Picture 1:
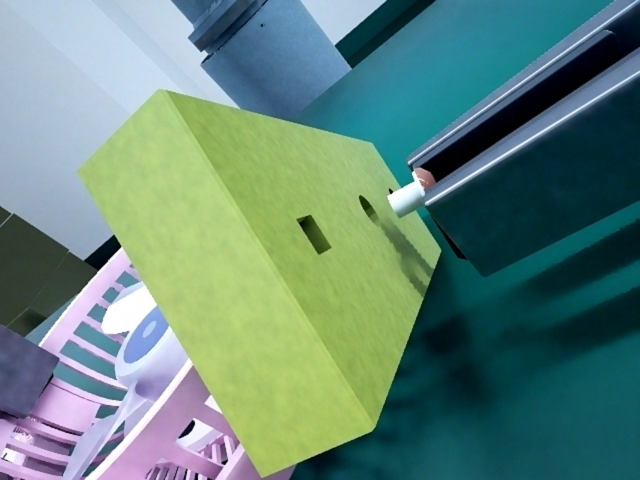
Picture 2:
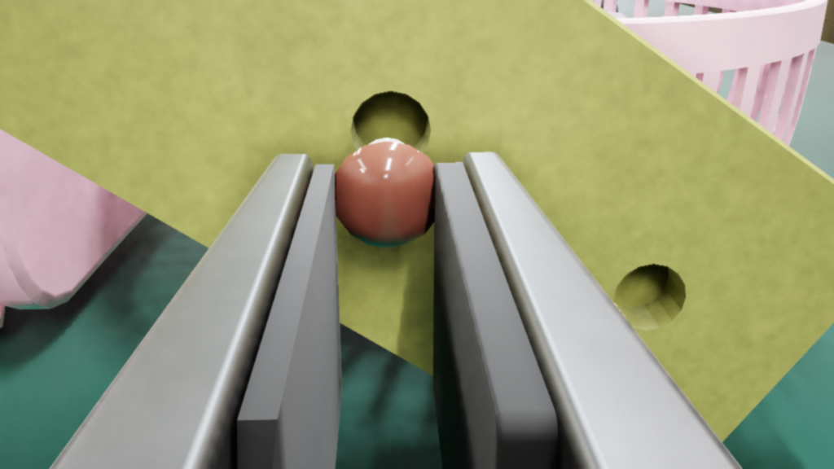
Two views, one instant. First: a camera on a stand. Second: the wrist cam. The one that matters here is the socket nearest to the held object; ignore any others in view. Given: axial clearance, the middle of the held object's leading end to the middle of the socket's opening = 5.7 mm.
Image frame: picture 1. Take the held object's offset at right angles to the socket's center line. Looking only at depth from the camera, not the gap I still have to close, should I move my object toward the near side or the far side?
Toward the near side.

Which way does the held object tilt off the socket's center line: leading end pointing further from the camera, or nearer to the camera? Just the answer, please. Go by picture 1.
nearer

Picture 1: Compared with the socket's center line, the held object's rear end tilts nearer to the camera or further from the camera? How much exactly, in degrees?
3° further
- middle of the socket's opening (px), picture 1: (370, 211)
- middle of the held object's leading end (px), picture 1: (393, 207)
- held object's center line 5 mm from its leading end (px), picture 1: (411, 198)
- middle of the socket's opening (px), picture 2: (390, 131)
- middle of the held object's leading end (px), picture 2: (387, 164)
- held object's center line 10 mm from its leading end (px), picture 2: (387, 198)
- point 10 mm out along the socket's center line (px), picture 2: (391, 151)
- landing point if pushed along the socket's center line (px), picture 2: (387, 151)
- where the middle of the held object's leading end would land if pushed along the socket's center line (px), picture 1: (376, 218)
